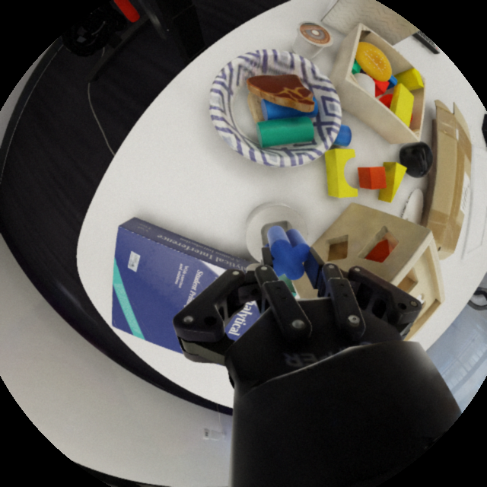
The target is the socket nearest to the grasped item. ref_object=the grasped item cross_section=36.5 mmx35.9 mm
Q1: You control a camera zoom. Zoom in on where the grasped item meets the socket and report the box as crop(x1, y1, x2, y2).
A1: crop(240, 190, 340, 290)
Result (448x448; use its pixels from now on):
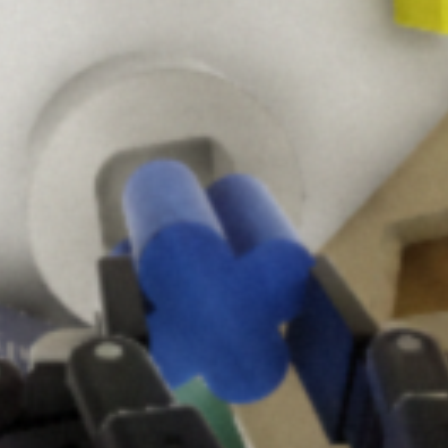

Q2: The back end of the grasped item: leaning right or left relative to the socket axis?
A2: left

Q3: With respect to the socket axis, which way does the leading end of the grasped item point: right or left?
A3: right

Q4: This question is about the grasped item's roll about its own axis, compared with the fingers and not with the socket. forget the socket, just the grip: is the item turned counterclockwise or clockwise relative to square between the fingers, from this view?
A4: clockwise

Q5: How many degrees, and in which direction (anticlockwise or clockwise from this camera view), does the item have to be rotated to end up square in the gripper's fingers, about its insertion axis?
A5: 11°, anticlockwise

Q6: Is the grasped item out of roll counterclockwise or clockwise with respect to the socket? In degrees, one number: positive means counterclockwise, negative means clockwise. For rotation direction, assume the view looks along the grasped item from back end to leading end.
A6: -20
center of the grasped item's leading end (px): (189, 239)
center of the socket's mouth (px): (169, 212)
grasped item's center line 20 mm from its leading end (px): (202, 275)
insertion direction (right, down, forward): [-0.03, -0.34, 0.94]
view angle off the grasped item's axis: 24°
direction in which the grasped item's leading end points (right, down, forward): [0.04, -0.37, 0.93]
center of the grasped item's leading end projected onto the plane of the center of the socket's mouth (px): (171, 211)
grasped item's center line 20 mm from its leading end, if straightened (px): (209, 272)
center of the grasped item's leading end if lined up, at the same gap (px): (187, 241)
